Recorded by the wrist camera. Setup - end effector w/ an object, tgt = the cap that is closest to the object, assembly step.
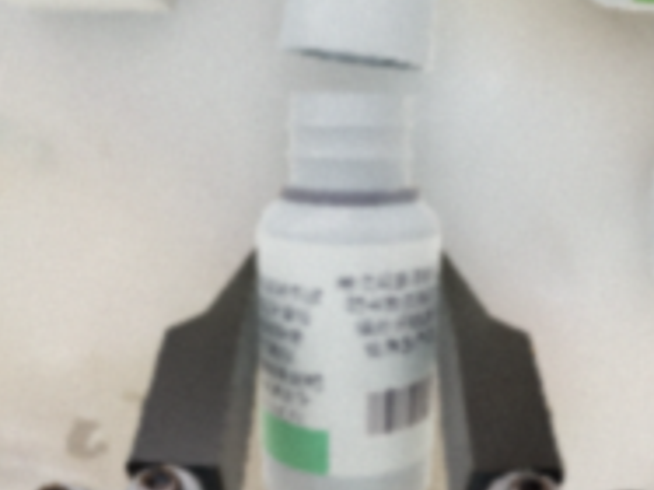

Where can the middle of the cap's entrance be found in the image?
[355, 59]
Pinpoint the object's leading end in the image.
[350, 94]
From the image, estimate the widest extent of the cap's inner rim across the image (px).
141
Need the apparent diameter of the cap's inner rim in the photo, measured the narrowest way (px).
9
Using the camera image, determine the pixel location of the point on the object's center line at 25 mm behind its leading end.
[349, 232]
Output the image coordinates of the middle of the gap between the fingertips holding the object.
[349, 250]
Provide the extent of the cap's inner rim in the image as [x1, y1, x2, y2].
[285, 48, 424, 69]
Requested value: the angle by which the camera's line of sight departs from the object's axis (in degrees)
89
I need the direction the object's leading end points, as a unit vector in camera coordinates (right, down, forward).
[0.01, -1.00, 0.00]
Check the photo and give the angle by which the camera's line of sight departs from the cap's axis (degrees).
86
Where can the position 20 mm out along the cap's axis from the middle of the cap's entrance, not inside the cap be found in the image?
[340, 168]
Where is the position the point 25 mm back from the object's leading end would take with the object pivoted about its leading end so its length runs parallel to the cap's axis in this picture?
[331, 230]
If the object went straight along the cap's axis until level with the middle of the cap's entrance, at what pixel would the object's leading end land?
[355, 59]
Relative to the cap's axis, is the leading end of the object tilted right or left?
left
